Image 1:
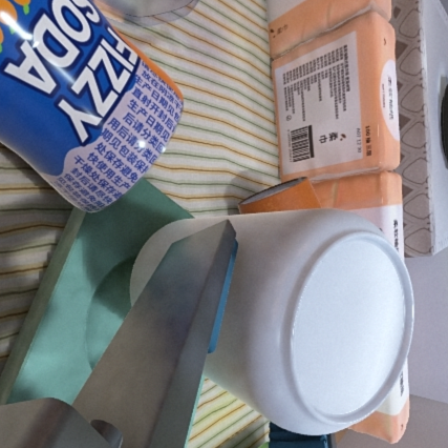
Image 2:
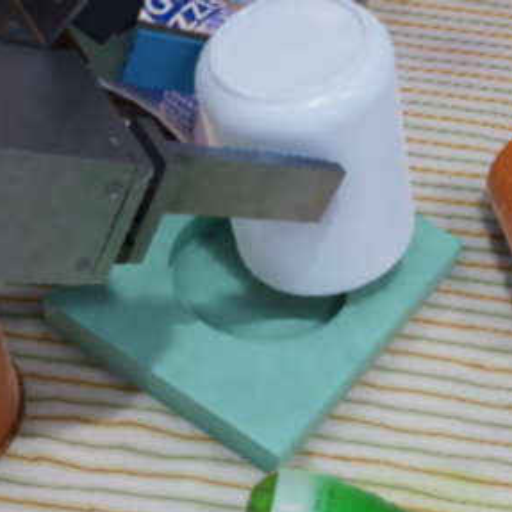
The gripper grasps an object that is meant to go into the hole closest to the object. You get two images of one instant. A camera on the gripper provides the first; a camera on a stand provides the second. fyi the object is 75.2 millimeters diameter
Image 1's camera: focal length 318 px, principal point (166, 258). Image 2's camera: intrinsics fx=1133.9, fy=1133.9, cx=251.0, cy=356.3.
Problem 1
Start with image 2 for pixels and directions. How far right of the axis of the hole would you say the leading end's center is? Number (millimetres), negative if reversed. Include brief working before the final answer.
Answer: Leading end at (324, 227), hole at (260, 267)
Gap along the axis ≈ 10.8 mm
Pushed straight in, it lands at (321, 244)
Its miss has a component of 55.3 px right
Scale that way ≈ 2.35 px/mm
Offset = 55.3 / 2.35 = 23.5 mm
Answer: 23.5
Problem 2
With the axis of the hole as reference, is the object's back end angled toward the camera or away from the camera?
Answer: toward
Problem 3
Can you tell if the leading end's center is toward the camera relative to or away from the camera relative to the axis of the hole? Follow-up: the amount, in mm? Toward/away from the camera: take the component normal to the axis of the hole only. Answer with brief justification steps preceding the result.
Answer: Image 2: leading end at (324, 227), hole at (260, 267)
Image 1: leading end at (191, 285), hole at (149, 323)
Let g be the gap along the axis, d the offset away from image 2's camera, and s the offset to the right in image 2
s ≈ 23.5 mm
In image 2 it looks 20.9 mm out along the axis: 0.66 g + 0.75 d - 0.03 s = 20.9
In image 1 it looks 18.5 mm out along the axis: 0.65 g - 0.27 d + 0.71 s = 18.5
Solving: g = 10.8 mm, d = 19.3 mm
Answer: 19.3 mm away
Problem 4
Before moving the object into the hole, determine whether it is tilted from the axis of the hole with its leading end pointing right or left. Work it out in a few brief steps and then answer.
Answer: Leading end at (324, 227)
50 mm back along its center line: (307, 140)
If it were straight, that would be at (343, 139)
The difference has a component of 35.3 px left
At about 2.59 px/mm, that's 35.3 / 2.59 = 13.6 mm
Its back end leans asin(13.6 / 50) = 16° that way, so its leading end points right
Answer: right
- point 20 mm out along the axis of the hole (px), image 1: (174, 329)
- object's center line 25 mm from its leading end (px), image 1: (217, 291)
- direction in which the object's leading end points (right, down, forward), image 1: [-0.44, -0.06, 0.89]
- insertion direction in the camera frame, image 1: [-0.67, 0.00, 0.74]
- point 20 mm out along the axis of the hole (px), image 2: (265, 235)
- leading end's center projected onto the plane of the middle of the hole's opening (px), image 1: (178, 284)
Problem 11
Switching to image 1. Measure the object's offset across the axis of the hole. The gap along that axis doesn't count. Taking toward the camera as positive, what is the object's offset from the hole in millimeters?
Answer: -17.8 mm
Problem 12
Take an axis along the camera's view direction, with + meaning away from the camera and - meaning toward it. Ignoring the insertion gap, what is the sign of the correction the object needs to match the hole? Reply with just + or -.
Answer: -
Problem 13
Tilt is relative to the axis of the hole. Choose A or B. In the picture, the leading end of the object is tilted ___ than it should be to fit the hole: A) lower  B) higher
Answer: B
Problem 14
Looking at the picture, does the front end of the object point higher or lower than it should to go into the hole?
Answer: higher
